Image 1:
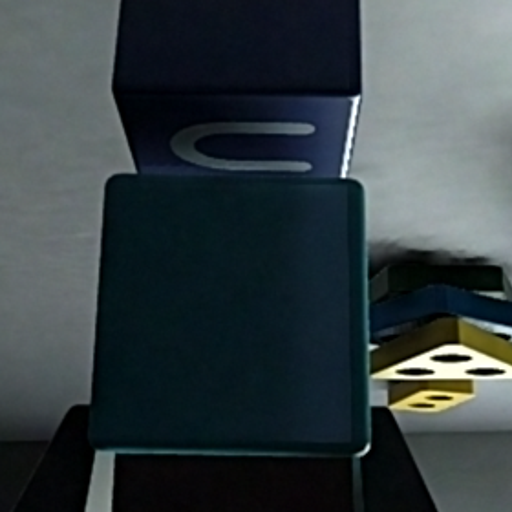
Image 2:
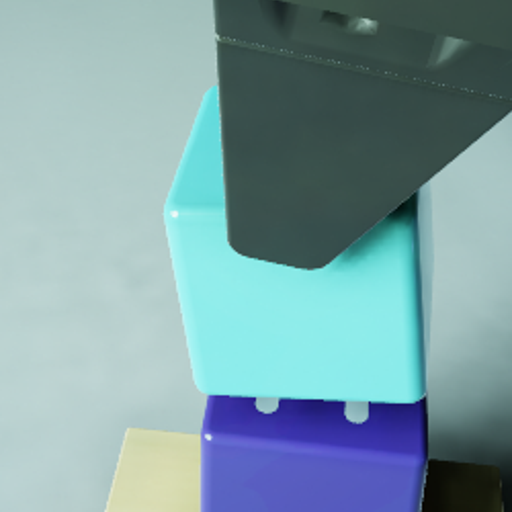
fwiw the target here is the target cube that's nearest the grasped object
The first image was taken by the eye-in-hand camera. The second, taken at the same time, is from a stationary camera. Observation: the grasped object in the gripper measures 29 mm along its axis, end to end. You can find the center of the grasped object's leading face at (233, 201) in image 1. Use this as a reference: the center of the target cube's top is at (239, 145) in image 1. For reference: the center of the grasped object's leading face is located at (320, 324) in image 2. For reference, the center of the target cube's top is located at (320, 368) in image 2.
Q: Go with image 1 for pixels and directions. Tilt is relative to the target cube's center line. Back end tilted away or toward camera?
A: away

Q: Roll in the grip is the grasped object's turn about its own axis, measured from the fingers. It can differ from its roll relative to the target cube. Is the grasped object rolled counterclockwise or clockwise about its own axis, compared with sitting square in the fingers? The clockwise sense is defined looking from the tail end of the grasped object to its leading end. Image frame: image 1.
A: Clockwise

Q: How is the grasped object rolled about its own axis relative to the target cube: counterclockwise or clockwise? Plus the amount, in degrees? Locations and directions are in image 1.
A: Clockwise, 3 degrees
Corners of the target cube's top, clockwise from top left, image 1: (106, 90), (365, 94), (348, 190), (137, 185)
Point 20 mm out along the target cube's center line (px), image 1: (233, 300)
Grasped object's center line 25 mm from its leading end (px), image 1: (229, 413)
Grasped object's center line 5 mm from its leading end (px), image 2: (317, 295)
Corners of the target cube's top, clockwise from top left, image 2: (226, 288), (427, 307), (430, 462), (198, 436)
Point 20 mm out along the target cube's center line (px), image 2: (328, 252)
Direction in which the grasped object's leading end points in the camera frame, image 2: [0.13, 0.85, 0.51]
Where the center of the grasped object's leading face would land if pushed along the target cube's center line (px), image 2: (317, 365)
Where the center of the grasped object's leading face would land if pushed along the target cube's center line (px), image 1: (236, 146)

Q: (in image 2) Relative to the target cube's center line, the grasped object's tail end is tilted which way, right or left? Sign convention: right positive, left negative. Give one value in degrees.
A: -8
